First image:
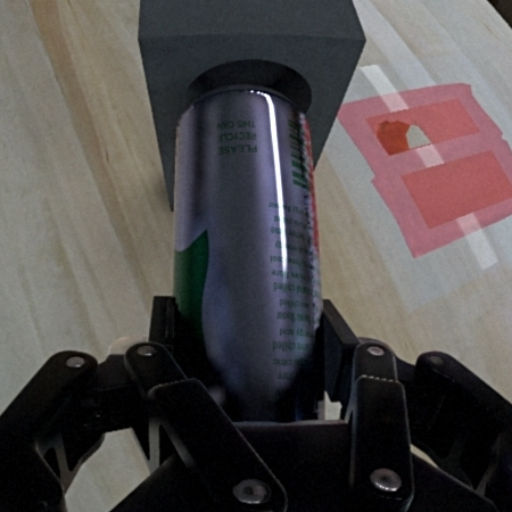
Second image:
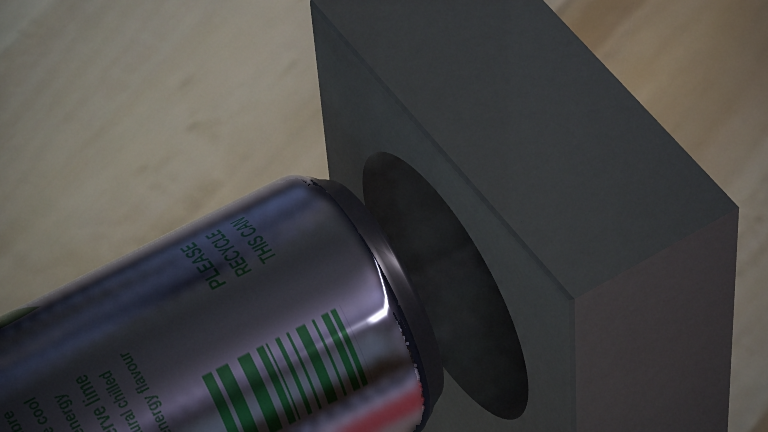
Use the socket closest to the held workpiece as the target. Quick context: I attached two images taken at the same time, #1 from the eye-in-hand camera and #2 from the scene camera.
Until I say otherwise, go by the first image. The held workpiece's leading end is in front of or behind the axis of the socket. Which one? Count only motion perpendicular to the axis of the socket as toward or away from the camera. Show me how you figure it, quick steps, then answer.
The first image: leading end at (242, 117), socket at (248, 102)
The second image: leading end at (383, 289), socket at (443, 286)
Let g be the gap along the axis, d the offset away from the first image's camera, and s the offset to the right in the first image
s ≈ -3.1 mm
In the first image it looks 5.9 mm out along the axis: 0.79 g + 0.62 d + 0.01 s = 5.9
In the second image it looks -4.8 mm across the axis (down is positive): 0.65 d + 0.76 s = -4.8
Solving: g = 10.5 mm, d = -3.8 mm
Answer: In front
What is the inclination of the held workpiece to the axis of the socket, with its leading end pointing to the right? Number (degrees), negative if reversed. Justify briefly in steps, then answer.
Leading end at (242, 117)
50 mm back along its center line: (245, 229)
If it were straight, that would be at (252, 228)
The difference has a component of 6.4 px to the left
At about 2.75 px/mm, that's 6.4 / 2.75 = 2.3 mm
Its rear end leans asin(2.3 / 50) = 3° that way, so its leading end points to the right
Answer: 3
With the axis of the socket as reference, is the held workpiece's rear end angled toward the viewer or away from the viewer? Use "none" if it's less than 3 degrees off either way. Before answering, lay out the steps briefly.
Leading end at (242, 117)
50 mm back along its center line: (245, 229)
If it were straight, that would be at (252, 228)
The difference has a component of 0.5 px away from the viewer
At about 1.04 px/mm, that's 0.5 / 1.04 = 0.5 mm
Its rear end leans asin(0.5 / 50) = 1° that way, so its leading end points toward the viewer
Answer: none
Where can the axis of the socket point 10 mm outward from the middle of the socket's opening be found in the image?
(250, 120)
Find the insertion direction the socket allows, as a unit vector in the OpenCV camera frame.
[-0.03, -0.98, 0.19]
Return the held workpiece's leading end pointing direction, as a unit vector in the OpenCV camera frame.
[0.01, -0.99, 0.17]
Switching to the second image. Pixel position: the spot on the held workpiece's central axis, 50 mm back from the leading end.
(138, 413)
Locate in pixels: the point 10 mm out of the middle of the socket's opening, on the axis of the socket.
(397, 311)
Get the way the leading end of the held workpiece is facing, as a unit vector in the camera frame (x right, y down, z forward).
[0.86, -0.43, 0.26]
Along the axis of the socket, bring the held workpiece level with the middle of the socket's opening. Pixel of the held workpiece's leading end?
(431, 262)
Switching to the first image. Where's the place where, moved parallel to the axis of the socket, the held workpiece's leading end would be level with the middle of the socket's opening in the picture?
(240, 97)
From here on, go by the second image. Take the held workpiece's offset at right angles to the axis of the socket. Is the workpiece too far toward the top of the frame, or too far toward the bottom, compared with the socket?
Too far toward the top
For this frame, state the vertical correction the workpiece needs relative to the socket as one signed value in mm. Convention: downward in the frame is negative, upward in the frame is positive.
-4.8 mm
